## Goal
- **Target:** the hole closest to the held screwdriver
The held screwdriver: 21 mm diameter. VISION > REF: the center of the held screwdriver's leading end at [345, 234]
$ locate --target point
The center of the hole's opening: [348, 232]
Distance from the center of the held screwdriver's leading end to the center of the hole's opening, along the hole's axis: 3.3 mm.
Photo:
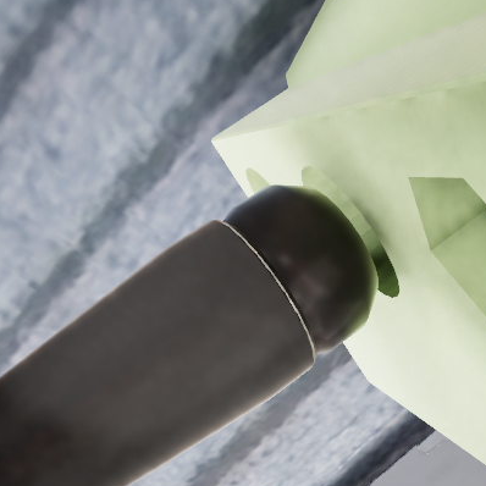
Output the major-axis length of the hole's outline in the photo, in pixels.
160 px
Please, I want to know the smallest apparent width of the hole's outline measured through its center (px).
39 px
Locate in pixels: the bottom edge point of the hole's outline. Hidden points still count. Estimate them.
[395, 297]
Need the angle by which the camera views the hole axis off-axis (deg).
76.0°
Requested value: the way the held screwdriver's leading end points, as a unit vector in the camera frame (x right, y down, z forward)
[0.78, -0.54, 0.32]
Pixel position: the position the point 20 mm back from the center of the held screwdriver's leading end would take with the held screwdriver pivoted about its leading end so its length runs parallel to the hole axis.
[213, 330]
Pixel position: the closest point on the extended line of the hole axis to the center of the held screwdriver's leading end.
[330, 246]
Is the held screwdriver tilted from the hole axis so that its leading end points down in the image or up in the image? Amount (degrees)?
down, 0.9°
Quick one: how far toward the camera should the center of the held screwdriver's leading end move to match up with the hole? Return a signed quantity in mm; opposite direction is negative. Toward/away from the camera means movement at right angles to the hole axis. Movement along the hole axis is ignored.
-11.5
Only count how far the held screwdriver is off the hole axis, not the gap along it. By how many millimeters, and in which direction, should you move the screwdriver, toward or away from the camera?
11.5 mm away from the camera
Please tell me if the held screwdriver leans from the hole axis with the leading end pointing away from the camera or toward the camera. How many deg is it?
away, 6.5°
